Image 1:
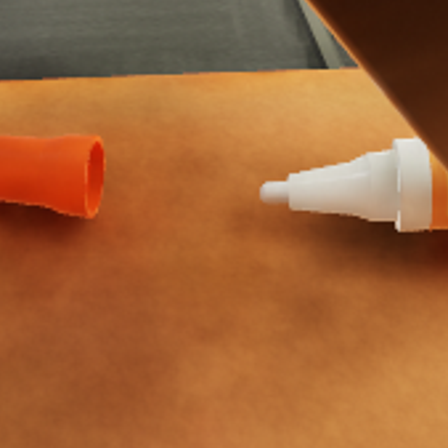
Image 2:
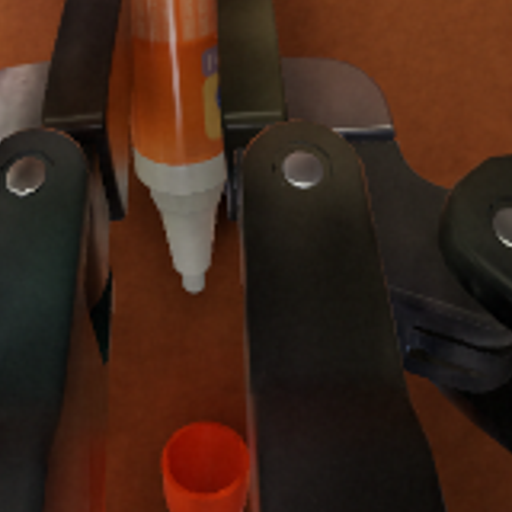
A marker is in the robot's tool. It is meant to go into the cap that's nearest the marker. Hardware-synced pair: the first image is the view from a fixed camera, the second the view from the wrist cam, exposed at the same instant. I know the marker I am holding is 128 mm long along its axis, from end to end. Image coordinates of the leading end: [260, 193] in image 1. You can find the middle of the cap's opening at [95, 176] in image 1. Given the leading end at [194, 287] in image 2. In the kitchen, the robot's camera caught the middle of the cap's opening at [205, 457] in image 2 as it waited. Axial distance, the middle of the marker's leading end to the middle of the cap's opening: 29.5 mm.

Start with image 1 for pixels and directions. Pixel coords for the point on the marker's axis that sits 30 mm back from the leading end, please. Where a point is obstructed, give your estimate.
[430, 183]
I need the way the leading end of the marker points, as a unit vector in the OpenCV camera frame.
[-0.99, 0.06, 0.13]
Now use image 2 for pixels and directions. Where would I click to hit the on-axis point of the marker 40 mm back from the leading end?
[178, 70]
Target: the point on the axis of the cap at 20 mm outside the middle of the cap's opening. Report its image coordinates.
[201, 347]
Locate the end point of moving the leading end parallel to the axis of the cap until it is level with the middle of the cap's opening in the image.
[199, 450]
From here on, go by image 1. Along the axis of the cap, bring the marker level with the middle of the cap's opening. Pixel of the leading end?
[97, 180]
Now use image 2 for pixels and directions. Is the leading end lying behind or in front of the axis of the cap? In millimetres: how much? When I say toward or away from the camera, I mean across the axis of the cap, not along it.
behind, 2 mm
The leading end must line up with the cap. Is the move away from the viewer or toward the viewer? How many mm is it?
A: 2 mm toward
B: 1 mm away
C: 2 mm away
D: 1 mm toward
A
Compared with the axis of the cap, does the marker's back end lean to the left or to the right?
left
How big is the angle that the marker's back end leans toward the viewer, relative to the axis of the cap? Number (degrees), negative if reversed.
8
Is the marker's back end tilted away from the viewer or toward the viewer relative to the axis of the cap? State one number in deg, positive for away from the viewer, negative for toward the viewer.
-8
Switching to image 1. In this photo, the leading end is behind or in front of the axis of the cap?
behind
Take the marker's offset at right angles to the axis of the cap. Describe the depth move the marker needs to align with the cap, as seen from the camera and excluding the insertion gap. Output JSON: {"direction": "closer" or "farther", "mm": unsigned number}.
{"direction": "closer", "mm": 2}
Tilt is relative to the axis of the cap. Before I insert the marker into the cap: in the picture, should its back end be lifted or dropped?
Dropped
